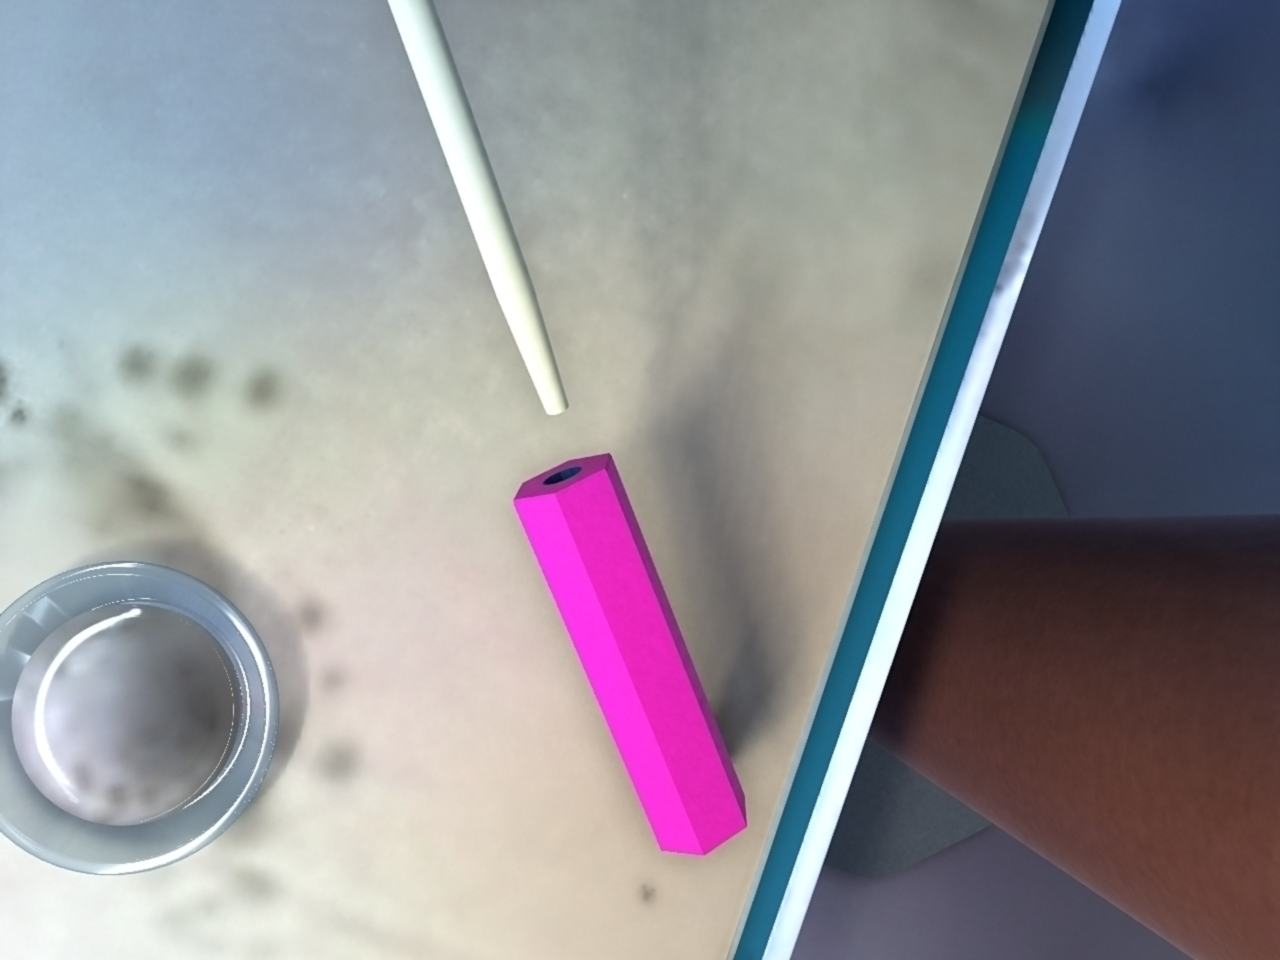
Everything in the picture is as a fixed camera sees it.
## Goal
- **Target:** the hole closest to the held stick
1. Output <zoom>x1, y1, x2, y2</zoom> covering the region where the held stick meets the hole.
<zoom>330, 250, 690, 610</zoom>
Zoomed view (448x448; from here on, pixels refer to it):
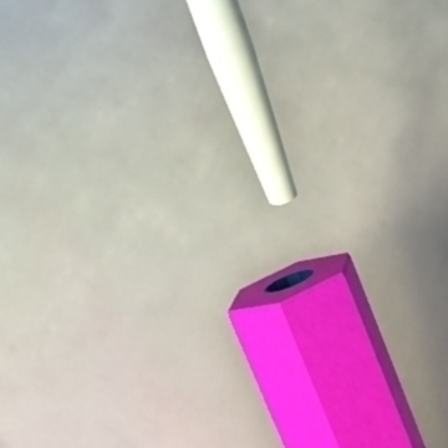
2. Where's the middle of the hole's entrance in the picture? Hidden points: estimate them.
[288, 281]
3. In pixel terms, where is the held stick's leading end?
[284, 200]
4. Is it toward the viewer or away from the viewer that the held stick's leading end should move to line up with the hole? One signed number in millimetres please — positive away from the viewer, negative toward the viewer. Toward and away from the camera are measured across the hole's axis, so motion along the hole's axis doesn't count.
2.0
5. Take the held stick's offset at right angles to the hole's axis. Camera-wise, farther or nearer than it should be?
Nearer
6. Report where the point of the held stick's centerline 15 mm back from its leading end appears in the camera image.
[240, 77]
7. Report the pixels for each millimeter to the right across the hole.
8.8
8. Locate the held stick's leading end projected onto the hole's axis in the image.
[258, 207]
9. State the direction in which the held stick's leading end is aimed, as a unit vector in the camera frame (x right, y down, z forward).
[0.27, 0.82, 0.50]
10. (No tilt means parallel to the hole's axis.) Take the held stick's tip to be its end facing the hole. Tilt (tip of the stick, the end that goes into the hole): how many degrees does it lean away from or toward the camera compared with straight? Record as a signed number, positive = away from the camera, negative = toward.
15.0°
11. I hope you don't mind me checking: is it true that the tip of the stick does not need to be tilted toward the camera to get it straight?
No
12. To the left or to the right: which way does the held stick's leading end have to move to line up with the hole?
Left
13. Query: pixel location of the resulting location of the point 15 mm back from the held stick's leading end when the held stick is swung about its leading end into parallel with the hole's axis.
[232, 72]
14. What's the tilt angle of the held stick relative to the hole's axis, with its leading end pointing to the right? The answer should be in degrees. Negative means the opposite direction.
-1.8
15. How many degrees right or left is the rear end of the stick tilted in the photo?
1.8° right.
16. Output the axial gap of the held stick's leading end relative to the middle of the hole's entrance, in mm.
9.1 mm
